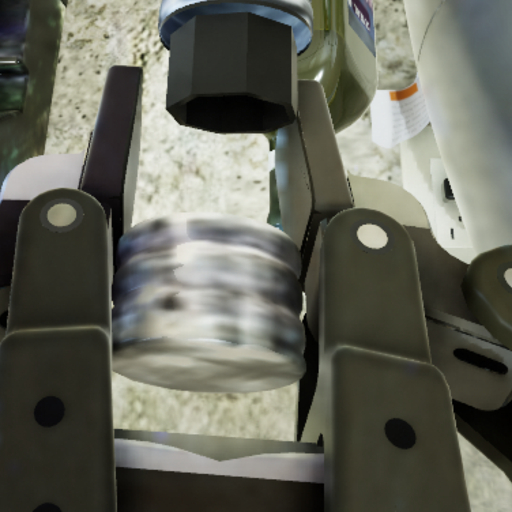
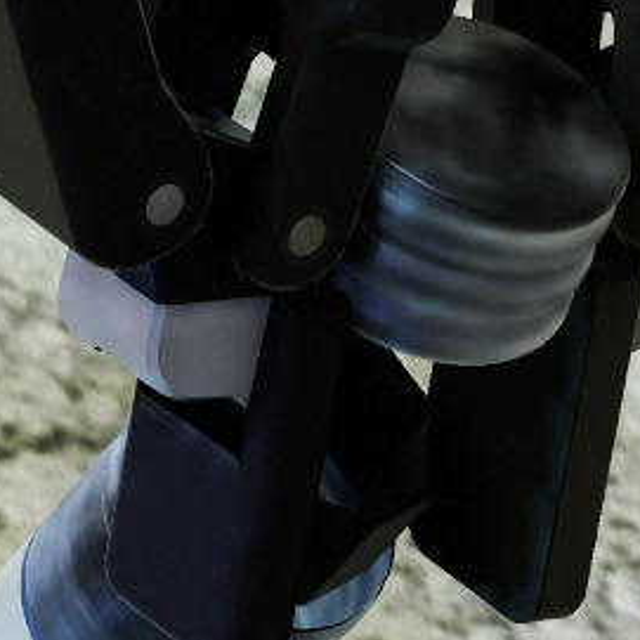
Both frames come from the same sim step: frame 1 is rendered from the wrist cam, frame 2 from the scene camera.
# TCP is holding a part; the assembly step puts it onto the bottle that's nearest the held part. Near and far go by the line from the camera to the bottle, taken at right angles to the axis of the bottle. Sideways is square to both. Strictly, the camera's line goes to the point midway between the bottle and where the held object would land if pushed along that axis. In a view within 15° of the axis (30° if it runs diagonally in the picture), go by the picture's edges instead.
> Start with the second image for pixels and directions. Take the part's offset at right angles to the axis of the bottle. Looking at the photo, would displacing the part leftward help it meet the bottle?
No
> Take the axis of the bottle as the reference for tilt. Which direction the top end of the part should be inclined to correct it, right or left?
It should be inclined to the right.
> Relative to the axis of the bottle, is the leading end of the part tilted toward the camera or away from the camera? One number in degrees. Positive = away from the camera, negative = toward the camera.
-8
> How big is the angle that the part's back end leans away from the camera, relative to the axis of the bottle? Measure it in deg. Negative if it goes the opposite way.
8
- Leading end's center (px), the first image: (208, 251)
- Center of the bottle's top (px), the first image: (232, 115)
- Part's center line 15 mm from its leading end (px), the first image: (204, 348)
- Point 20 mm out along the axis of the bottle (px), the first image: (229, 227)
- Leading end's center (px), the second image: (415, 259)
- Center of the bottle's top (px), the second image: (335, 417)
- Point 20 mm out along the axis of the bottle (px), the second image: (434, 307)
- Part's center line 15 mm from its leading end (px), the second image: (470, 139)
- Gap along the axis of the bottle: 24.5 mm
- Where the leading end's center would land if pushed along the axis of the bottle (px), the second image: (295, 396)
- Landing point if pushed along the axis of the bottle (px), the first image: (214, 108)
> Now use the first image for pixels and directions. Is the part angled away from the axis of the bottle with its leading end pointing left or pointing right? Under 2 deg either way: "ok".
ok
